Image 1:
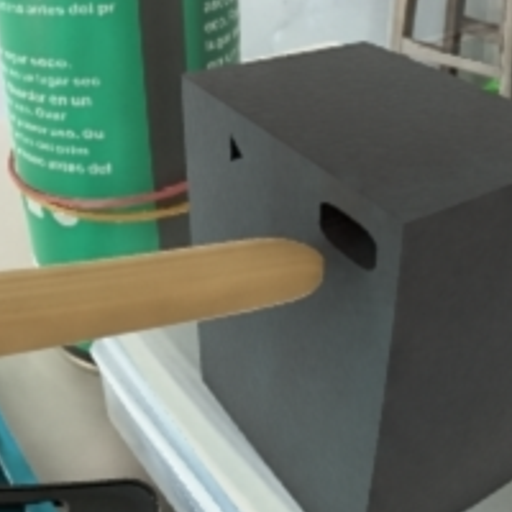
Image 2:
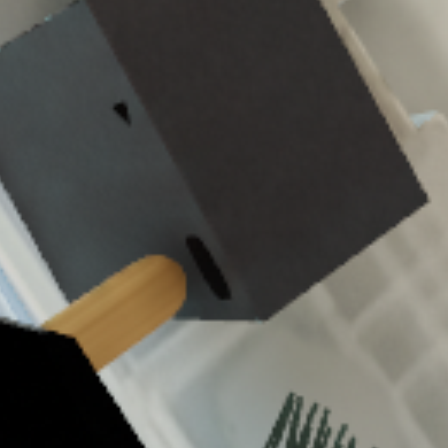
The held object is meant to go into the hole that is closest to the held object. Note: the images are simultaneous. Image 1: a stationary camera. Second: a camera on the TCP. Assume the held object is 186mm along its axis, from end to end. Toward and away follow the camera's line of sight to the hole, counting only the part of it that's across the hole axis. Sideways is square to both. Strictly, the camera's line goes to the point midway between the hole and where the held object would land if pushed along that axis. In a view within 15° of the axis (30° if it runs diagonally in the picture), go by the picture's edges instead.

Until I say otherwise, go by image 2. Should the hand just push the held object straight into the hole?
Not yet. Tilt the held object's tail end 8.1 deg away from the camera, pivoting on its leading end. Move the held object 2.1 mm down in the image and 2.7 mm towards the camera. Then guide it straight in.

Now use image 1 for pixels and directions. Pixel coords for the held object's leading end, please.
(316, 260)

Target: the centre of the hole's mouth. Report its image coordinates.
(346, 235)

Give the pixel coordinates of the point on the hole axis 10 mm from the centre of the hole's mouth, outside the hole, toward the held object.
(271, 260)

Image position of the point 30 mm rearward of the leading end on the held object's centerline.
(61, 302)

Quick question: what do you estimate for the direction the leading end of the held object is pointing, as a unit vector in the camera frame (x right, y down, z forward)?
[0.89, -0.07, 0.46]

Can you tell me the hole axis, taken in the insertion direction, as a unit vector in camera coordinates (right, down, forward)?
[0.88, -0.21, 0.43]

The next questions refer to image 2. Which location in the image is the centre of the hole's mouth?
(208, 268)

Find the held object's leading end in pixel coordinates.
(178, 271)

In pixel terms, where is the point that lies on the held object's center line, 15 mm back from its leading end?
(111, 319)

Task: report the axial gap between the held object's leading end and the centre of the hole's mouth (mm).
3.1 mm

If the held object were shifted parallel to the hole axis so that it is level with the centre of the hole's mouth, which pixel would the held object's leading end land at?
(193, 261)

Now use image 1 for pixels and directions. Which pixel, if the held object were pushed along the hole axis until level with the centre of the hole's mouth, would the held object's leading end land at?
(338, 253)

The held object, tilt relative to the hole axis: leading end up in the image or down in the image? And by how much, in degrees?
down, 7.2 deg

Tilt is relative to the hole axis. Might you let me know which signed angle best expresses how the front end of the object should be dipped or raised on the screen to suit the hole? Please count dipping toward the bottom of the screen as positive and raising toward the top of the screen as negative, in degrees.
-7.2°

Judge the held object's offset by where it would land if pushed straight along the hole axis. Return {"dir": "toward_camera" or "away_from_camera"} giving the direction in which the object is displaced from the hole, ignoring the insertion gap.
{"dir": "away_from_camera"}

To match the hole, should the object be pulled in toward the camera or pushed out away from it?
Pulled in
